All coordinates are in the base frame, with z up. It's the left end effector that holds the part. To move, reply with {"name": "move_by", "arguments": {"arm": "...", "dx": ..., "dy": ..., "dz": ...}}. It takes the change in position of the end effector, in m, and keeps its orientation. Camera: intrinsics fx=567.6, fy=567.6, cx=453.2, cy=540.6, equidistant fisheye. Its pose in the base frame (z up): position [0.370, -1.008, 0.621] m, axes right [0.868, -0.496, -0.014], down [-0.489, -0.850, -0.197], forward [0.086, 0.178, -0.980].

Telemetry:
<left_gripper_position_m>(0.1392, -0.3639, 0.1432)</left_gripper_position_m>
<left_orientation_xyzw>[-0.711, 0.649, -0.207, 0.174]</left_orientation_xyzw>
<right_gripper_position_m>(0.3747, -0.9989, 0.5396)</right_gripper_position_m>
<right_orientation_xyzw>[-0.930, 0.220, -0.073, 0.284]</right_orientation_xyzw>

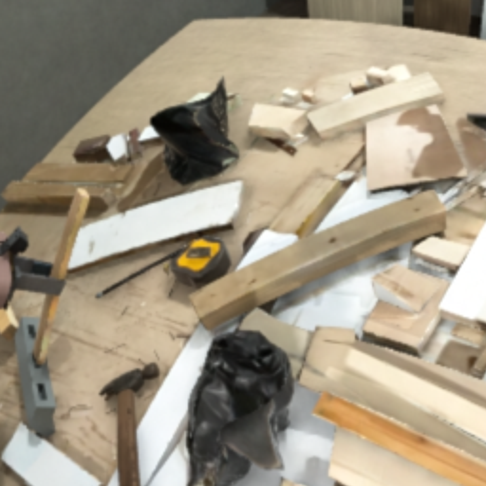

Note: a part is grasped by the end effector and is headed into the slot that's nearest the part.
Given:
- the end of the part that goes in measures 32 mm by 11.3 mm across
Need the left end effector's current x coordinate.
0.1392
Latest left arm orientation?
[-0.711, 0.649, -0.207, 0.174]
